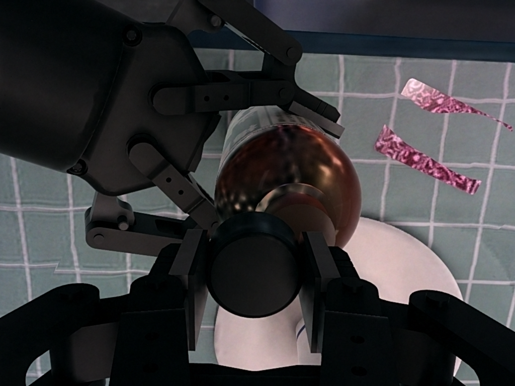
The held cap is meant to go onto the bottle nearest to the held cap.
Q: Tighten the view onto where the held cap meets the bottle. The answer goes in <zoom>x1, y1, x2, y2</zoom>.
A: <zoom>110, 80, 410, 380</zoom>
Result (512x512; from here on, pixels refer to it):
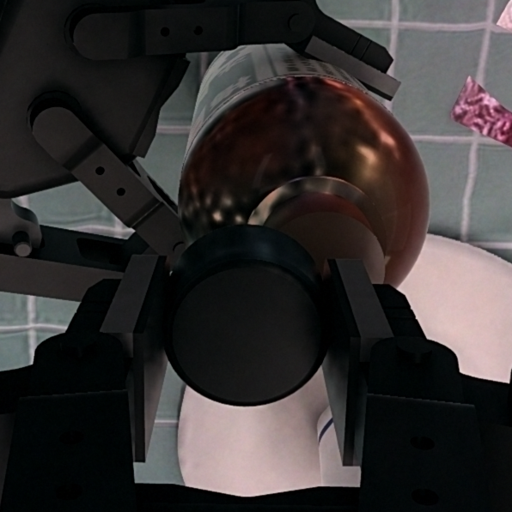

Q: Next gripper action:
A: Shift the held cap 15.8 mm right and 1.0 mm to the near side. Then guide it straight on.

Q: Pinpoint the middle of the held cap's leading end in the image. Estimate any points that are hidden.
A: (245, 297)

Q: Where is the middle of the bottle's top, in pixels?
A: (322, 271)

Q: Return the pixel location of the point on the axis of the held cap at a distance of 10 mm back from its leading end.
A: (246, 320)

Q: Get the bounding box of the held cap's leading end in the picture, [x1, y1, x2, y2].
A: [167, 223, 323, 366]

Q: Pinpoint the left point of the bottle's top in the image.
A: (260, 282)

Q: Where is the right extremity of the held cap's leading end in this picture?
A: (323, 284)

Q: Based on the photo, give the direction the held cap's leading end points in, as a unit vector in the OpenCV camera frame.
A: [-0.01, -0.30, 0.96]

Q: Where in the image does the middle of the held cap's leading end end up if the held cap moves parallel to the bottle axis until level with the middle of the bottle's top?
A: (245, 289)
